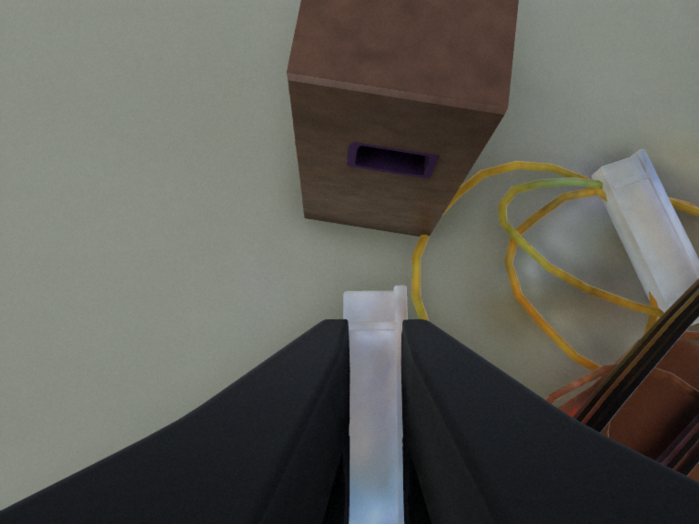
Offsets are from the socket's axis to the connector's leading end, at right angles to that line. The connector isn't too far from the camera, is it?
Yes, it is.
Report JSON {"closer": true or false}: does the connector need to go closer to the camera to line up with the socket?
{"closer": true}
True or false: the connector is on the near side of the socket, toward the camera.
False
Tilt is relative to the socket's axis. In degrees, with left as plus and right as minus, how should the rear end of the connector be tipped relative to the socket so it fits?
+9°
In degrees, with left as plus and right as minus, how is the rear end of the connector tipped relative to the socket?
-9°
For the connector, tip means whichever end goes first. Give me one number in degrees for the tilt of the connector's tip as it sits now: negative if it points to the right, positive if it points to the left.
+9°
